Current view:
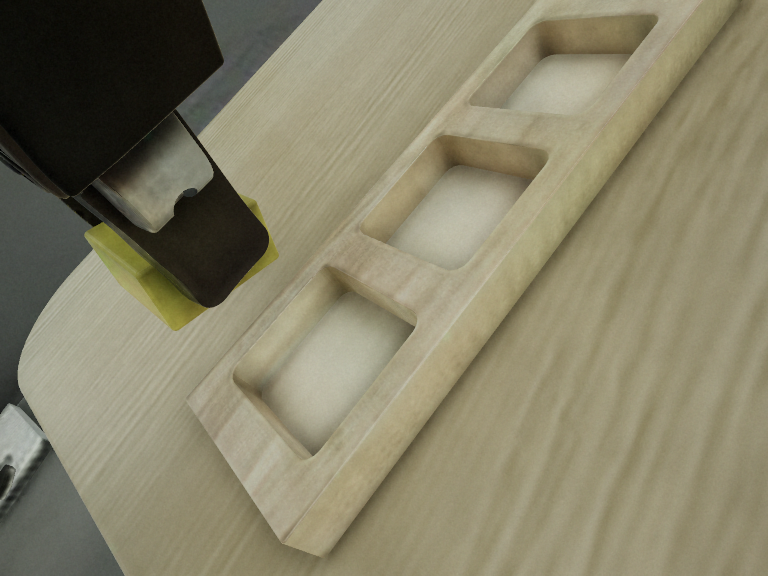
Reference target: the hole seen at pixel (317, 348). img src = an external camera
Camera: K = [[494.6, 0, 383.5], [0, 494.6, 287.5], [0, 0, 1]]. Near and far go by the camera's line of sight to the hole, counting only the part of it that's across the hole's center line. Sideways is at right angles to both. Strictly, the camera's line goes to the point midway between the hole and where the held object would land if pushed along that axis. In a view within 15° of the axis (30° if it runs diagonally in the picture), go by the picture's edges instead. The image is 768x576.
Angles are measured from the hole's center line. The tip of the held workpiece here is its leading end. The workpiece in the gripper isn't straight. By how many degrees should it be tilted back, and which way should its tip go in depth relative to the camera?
6°, tip toward the camera

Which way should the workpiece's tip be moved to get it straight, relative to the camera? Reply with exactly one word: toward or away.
toward

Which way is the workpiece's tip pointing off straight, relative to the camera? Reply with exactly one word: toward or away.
away

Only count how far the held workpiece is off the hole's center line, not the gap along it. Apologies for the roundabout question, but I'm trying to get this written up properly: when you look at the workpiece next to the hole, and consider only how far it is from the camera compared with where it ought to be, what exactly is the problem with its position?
It's too far from the camera

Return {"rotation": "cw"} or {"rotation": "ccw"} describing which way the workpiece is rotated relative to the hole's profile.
{"rotation": "ccw"}

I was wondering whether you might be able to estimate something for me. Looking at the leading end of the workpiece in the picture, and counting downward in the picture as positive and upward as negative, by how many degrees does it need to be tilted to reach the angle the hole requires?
-18°

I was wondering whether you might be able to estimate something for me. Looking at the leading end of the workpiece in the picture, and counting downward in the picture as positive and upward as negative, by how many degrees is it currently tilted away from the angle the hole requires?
+18°

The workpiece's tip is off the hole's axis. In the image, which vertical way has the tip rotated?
Down
